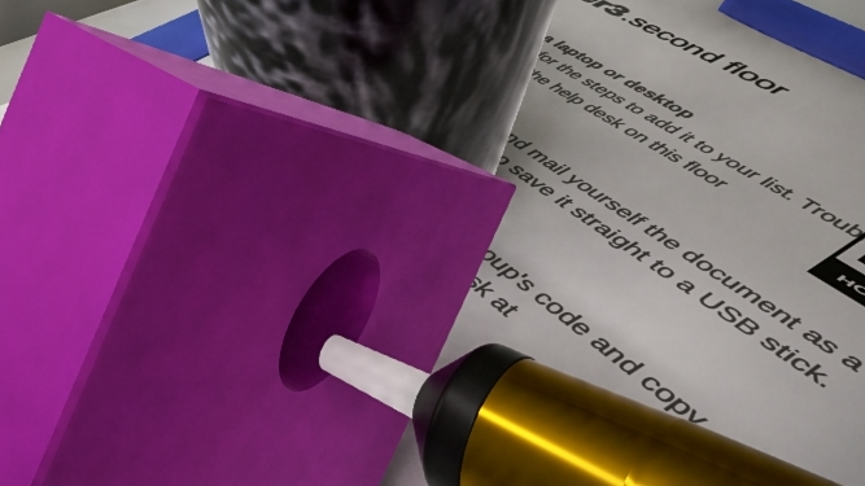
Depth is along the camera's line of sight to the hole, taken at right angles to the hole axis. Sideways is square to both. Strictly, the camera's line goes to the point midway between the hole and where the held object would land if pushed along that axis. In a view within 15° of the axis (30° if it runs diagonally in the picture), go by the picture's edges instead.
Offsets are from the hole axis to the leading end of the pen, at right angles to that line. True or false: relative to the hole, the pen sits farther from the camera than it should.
False
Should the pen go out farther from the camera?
Yes
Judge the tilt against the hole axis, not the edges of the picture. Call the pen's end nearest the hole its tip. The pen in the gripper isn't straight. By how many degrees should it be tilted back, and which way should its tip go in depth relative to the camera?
7°, tip toward the camera
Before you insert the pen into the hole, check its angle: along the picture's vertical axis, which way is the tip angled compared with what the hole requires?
Down
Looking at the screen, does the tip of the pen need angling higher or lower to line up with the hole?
Higher
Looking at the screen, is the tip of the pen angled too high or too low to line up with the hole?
Too low
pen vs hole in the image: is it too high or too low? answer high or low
low
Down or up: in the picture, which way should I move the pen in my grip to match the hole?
up
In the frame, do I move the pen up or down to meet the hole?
up
